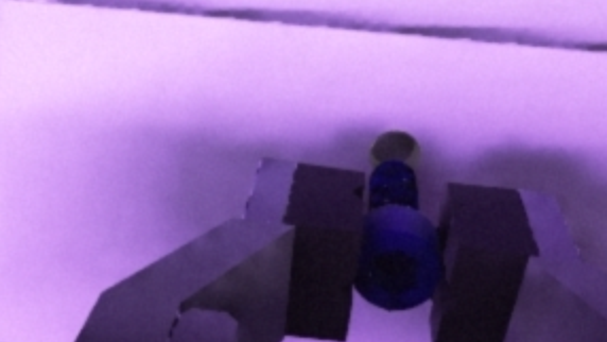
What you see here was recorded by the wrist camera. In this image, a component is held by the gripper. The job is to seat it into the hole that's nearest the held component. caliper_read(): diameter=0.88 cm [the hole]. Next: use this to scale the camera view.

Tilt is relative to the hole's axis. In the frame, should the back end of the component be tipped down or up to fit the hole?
up
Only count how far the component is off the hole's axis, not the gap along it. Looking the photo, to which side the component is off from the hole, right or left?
Left
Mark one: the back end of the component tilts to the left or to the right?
left
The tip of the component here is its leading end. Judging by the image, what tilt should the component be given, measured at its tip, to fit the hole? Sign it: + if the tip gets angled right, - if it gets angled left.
-2.1°
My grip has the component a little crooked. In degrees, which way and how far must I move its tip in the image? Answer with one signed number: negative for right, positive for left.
2.1°
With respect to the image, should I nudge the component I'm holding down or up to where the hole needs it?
up
